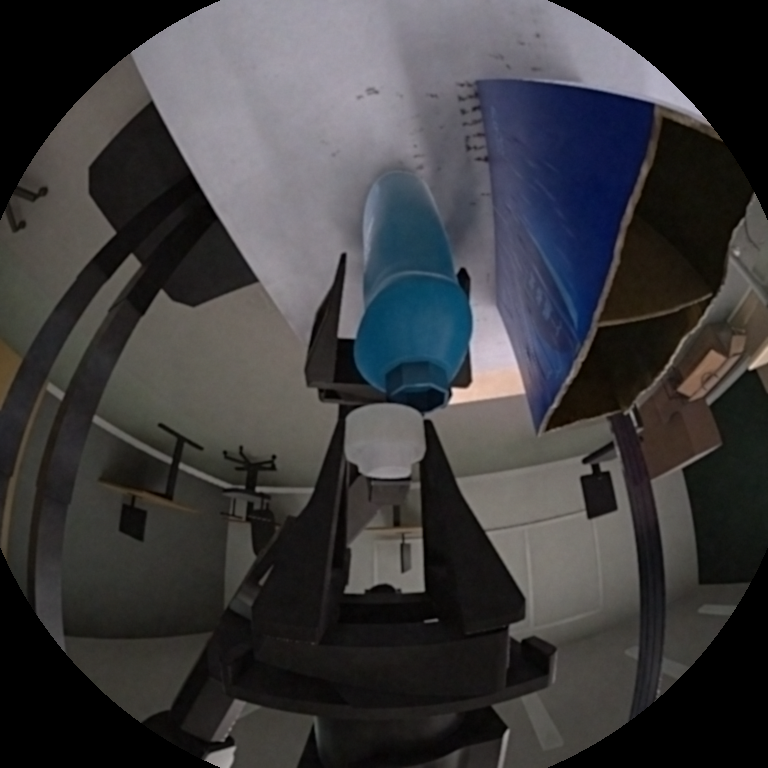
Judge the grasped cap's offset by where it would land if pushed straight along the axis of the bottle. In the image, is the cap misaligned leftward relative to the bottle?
Yes

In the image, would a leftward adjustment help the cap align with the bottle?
No

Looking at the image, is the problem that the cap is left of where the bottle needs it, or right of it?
It's left of it.

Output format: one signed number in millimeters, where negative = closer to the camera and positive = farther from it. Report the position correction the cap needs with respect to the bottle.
-6.0

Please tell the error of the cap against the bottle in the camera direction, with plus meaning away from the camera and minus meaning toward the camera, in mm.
+6.0 mm
